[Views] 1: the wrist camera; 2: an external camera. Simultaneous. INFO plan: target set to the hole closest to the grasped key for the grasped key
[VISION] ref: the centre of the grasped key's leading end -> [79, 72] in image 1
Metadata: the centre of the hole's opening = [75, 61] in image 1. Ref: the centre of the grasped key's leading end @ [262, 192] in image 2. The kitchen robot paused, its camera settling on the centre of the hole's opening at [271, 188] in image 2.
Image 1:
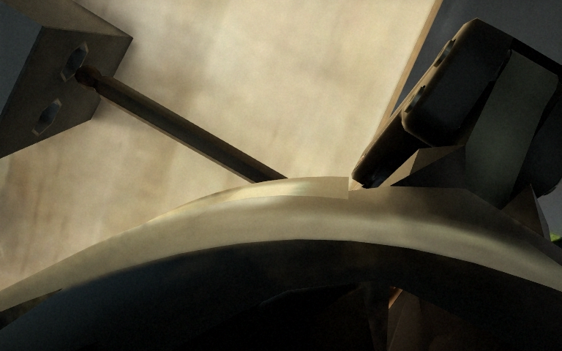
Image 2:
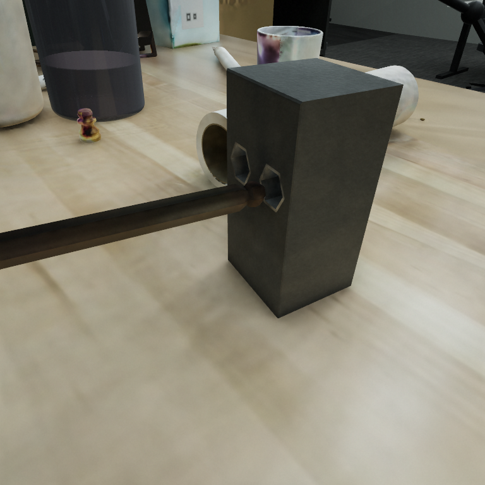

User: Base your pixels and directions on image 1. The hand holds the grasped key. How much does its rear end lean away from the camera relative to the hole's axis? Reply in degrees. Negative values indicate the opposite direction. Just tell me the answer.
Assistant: -4

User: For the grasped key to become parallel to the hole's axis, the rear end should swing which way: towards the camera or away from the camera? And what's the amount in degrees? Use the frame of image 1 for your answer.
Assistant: away, 4°

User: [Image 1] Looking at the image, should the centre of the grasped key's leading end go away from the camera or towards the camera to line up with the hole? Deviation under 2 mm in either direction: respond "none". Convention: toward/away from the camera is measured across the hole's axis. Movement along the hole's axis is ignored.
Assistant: towards

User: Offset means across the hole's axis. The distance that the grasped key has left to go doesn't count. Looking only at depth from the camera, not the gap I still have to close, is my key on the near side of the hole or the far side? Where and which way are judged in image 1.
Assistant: It's on the far side.

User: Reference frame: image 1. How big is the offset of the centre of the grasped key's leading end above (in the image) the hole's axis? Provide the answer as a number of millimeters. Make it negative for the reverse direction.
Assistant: -2

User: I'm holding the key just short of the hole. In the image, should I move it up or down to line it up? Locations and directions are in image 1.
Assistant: up
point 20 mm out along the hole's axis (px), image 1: [126, 91]
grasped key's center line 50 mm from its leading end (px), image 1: [199, 142]
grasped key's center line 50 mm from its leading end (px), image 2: [132, 221]
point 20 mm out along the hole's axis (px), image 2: [223, 201]
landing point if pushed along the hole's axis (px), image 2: [266, 190]
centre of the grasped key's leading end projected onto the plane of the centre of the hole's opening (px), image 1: [74, 69]
